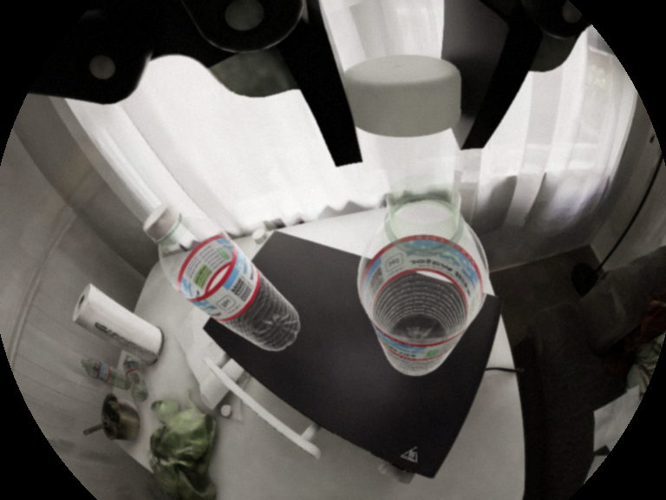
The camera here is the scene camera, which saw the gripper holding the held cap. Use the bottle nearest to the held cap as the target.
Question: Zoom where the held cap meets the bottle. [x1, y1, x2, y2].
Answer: [230, 0, 510, 280]
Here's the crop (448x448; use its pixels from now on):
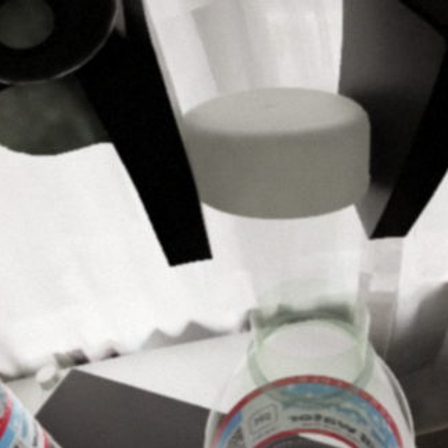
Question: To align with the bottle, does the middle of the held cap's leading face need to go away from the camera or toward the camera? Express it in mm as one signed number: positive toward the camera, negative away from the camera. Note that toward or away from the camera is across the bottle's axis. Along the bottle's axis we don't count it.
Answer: +0.6
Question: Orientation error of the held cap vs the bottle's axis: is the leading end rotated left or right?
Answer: left
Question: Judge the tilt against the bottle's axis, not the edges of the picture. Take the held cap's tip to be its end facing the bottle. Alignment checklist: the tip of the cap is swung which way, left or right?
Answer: left
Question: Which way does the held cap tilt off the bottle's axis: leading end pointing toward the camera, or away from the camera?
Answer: away
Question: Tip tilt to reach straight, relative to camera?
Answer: 6.3° toward the camera.
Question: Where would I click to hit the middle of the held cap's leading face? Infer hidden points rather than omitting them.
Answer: (279, 173)
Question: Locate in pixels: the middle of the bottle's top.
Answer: (310, 351)
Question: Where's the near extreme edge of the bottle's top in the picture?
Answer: (311, 405)
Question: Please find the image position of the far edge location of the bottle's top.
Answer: (308, 309)
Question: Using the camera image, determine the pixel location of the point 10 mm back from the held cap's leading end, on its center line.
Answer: (272, 113)
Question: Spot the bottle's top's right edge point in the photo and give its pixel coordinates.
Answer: (374, 351)
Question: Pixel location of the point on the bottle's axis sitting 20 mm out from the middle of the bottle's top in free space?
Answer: (308, 275)
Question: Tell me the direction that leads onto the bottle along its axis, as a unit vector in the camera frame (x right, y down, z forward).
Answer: [0.28, 0.60, 0.75]
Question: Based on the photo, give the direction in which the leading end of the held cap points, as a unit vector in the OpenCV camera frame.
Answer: [0.26, 0.51, 0.82]
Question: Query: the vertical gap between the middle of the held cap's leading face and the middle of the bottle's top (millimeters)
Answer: 39.6 mm
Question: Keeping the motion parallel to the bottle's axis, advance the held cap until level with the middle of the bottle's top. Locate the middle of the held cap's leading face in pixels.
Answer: (297, 350)
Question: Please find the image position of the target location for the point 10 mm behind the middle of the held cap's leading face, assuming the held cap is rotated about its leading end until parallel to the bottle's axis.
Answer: (268, 112)
